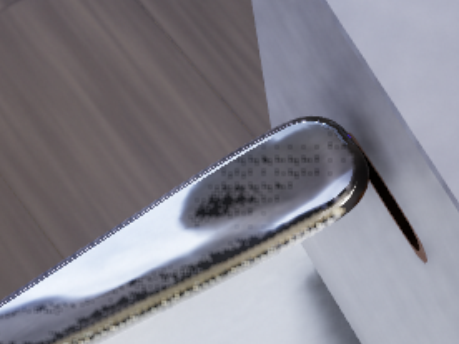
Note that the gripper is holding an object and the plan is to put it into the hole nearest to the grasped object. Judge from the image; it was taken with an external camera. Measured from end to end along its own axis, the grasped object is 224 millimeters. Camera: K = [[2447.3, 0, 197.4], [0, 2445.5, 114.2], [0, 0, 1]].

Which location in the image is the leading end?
x=356, y=144
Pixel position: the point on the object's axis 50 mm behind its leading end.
x=77, y=304
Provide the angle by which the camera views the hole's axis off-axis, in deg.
78°
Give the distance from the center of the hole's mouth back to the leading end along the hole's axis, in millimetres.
1.1 mm
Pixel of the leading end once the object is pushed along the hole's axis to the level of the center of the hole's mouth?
x=362, y=141
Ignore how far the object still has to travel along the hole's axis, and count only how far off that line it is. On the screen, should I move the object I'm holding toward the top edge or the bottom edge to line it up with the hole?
bottom
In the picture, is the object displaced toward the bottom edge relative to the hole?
No
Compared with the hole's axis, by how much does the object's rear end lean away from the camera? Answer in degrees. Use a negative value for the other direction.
3
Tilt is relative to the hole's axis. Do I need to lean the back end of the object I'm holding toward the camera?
Yes.
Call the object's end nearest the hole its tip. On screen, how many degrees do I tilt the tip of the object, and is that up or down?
4°, down
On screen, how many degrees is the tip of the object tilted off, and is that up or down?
4°, up
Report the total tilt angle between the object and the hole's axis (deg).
5°
